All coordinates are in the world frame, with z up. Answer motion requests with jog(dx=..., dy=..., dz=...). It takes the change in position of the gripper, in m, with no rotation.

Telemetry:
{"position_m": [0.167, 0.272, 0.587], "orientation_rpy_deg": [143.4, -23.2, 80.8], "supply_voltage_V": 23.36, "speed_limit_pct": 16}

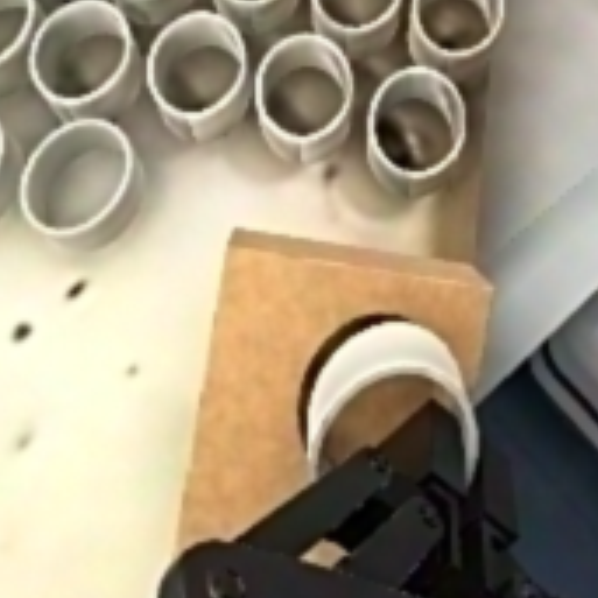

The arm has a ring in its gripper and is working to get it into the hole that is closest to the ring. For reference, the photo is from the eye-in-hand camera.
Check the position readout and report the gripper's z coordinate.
0.587
